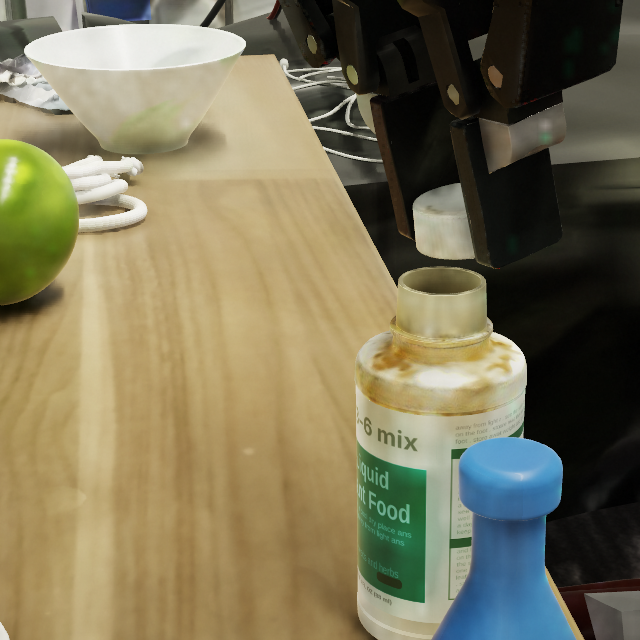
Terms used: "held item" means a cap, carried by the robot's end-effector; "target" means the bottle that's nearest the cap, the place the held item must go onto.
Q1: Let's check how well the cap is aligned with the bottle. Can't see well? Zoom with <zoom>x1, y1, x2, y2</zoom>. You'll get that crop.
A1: <zoom>320, 150, 580, 410</zoom>
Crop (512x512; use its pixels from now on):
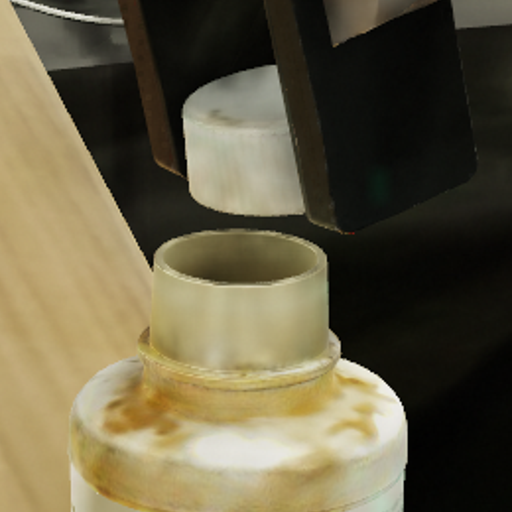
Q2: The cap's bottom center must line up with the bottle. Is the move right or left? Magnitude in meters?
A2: left, 0.0070 m
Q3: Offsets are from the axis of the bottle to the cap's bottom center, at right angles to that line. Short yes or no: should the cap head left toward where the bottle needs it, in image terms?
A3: Yes
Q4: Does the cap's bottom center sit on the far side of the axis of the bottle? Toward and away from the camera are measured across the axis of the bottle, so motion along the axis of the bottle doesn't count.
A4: yes
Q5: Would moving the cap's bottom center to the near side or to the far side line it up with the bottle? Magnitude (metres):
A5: near side, 0.0081 m
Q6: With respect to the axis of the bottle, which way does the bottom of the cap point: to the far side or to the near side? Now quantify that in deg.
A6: far side, 1°
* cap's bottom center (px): (298, 179)
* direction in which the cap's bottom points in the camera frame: [0.14, 0.92, 0.36]
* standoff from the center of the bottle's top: 0.0074 m
